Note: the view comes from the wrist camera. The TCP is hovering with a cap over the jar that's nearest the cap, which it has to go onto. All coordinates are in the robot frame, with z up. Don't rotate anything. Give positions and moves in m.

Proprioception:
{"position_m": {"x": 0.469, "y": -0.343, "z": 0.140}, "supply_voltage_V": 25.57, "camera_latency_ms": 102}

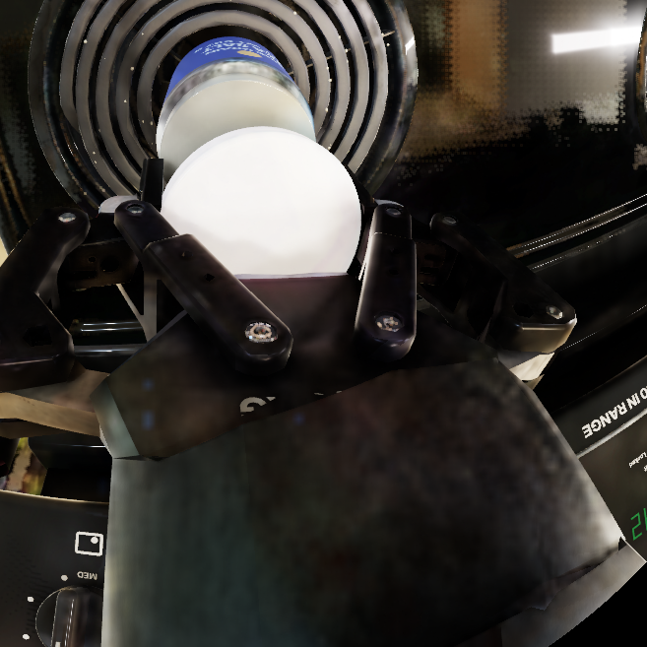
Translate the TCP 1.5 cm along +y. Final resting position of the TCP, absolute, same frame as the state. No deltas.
{"x": 0.469, "y": -0.328, "z": 0.140}
